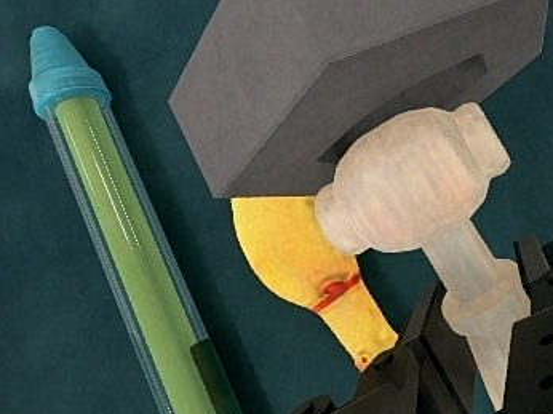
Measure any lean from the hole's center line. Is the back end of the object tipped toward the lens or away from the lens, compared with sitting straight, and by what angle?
Away from the lens, 21°
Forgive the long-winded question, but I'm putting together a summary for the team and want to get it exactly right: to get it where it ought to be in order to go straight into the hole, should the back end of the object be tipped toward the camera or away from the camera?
Toward
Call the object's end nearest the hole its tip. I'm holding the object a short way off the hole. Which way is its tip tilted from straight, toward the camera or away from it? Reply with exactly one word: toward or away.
toward
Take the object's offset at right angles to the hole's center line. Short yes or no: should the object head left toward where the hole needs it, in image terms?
No
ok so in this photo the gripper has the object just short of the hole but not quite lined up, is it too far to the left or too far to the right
too far to the left
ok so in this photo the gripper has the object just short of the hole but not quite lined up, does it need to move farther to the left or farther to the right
farther to the right
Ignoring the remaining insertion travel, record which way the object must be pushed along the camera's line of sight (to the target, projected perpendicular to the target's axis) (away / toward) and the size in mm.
Away, 13 mm
